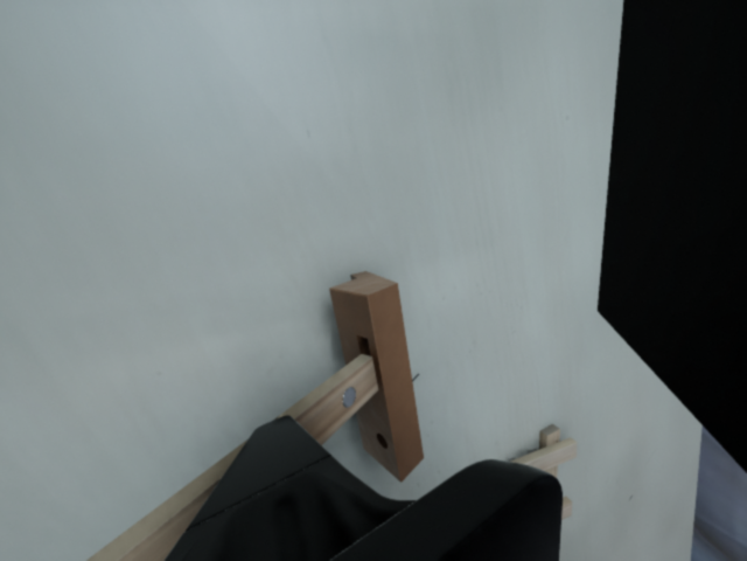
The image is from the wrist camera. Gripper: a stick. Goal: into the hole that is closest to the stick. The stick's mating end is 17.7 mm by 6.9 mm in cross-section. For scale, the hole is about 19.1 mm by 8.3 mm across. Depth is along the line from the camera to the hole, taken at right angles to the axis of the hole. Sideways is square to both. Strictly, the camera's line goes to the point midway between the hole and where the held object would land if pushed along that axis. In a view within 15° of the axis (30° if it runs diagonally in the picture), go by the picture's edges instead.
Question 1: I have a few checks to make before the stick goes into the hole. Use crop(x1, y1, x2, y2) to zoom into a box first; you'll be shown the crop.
crop(230, 300, 400, 470)
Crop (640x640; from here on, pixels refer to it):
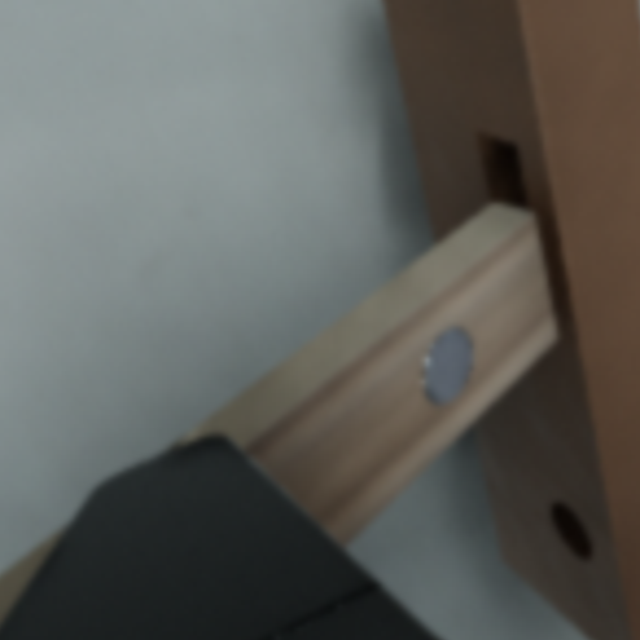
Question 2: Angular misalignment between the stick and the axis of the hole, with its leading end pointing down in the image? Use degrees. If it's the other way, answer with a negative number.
-6
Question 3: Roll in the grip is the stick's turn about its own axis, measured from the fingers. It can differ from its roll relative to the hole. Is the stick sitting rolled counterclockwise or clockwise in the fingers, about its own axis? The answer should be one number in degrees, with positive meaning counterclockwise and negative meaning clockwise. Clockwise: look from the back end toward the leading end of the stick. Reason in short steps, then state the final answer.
Across its leading end, its midline runs from (514, 205) to (538, 331)
Square in the fingers, that would run from (516, 206) to (536, 330)
So it's rolled about 3° counterclockwise
=> 3
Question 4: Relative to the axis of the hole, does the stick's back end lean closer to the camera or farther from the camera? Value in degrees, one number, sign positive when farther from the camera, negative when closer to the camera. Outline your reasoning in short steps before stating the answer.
If it were straight, the stick would be seen about 62° from end-on
It's seen about 53° from end-on
Its back end leans 62 - 53 = 9° closer to the camera, so its leading end points farther from the camera
=> -9
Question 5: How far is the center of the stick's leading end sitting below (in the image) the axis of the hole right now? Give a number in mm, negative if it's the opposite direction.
7.7
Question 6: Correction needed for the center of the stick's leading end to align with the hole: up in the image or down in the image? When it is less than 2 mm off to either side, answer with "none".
Up
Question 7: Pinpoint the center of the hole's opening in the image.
(509, 206)
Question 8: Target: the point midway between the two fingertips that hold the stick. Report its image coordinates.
(174, 557)
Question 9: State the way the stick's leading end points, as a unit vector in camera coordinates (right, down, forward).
[0.61, -0.28, 0.74]
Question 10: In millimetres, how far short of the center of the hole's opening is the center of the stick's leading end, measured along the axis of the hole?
1.5 mm
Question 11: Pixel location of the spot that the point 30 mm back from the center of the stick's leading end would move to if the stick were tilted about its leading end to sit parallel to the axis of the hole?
(315, 406)
